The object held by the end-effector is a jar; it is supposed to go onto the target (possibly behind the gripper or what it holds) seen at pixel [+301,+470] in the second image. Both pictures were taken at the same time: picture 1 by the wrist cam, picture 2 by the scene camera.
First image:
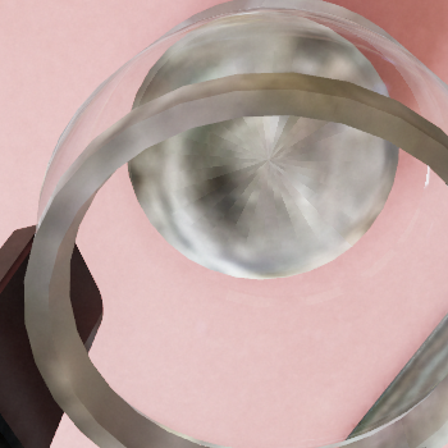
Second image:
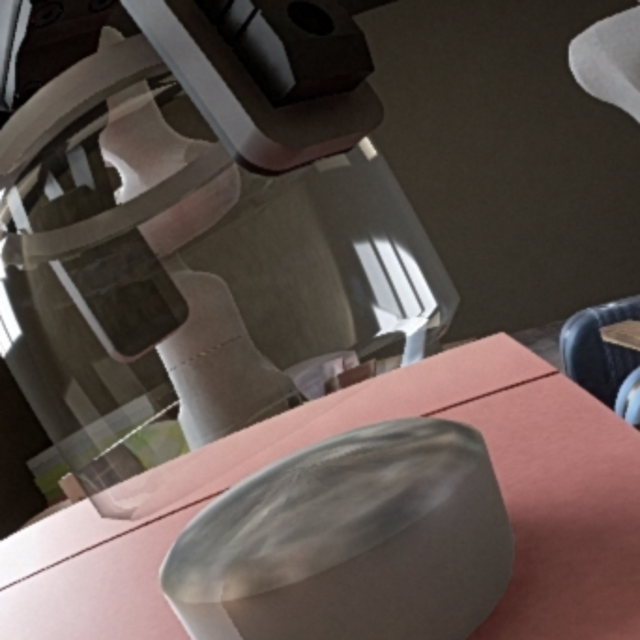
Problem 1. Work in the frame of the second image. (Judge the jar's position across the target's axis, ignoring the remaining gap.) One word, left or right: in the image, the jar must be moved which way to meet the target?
left

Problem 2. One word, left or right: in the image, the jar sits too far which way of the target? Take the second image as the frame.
right

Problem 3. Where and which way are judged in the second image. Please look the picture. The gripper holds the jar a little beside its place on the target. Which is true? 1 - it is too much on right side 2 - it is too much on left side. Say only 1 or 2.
1

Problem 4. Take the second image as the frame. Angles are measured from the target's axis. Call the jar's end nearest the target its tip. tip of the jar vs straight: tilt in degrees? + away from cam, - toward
-4°

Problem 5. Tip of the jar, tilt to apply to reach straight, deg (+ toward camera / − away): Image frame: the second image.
-4°

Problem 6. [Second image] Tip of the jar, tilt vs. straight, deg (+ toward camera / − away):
4°

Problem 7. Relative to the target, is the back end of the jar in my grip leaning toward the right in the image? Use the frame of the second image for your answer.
No

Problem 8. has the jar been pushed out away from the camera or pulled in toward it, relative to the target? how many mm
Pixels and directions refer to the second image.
pulled in toward the camera, 1.5 mm

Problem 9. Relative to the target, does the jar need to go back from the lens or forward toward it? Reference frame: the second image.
Back from the lens, 1.5 mm.
